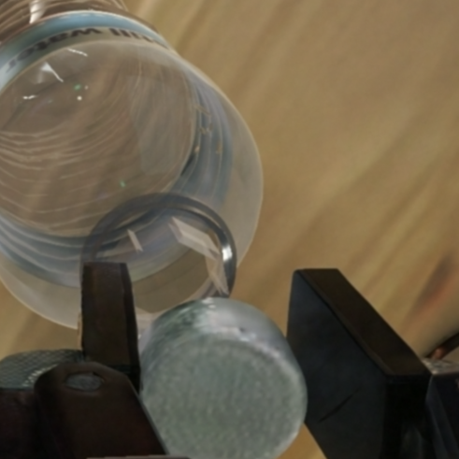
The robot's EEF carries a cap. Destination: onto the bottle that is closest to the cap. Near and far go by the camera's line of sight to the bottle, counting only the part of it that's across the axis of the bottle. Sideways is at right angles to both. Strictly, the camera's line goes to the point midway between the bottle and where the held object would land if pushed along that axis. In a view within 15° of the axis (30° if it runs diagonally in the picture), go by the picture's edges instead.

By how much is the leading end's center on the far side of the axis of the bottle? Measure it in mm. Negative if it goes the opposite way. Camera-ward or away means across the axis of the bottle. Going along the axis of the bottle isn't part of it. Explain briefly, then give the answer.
Leading end at (210, 370), bottle at (171, 290)
Gap along the axis ≈ 20.9 mm
Pushed straight on, it lands at (176, 304)
Its miss has a component of 14.7 px away from the camera
Scale that way ≈ 4.91 px/mm
Offset = 14.7 / 4.91 = 3.0 mm
Final answer: 3.0
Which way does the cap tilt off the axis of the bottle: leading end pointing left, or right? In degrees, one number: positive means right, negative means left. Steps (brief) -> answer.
Leading end at (210, 370)
10 mm back along its center line: (222, 409)
If it were straight, that would be at (229, 407)
The difference has a component of 6.7 px left
At about 6.74 px/mm, that's 6.7 / 6.74 = 1.0 mm
Its back end leans asin(1.0 / 10) = 6° that way, so its leading end points right
Final answer: 6
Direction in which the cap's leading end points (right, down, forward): [-0.03, -0.35, 0.94]
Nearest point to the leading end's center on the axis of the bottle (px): (204, 355)
